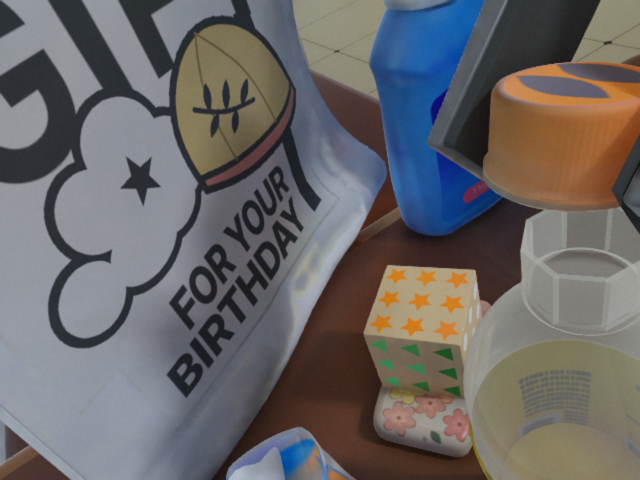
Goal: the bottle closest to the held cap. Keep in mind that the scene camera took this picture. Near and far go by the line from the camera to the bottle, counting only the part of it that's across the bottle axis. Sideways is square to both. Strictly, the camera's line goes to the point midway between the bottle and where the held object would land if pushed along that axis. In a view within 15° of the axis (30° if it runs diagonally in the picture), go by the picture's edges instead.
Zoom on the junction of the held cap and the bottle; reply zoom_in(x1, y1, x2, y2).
zoom_in(350, 40, 640, 330)
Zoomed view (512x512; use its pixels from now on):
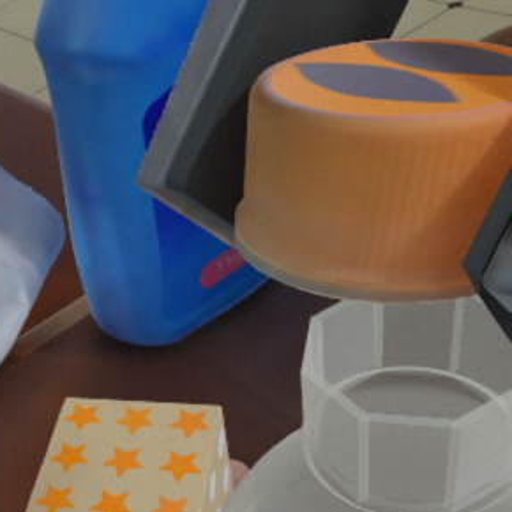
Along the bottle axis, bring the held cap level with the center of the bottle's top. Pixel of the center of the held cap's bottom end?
(378, 338)
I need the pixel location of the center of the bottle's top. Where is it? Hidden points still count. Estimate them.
(414, 348)
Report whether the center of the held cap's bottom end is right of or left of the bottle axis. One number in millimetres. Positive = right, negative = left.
-4
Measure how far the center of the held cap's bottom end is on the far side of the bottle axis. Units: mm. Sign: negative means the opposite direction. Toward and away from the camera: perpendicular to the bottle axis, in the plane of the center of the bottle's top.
+2
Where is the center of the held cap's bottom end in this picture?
(380, 237)
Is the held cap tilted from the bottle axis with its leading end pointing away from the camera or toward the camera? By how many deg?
toward, 11°
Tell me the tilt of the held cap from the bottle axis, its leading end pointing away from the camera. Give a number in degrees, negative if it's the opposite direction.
-11
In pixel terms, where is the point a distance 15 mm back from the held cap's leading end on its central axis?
(394, 117)
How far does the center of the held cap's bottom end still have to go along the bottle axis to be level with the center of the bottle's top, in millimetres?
17 mm
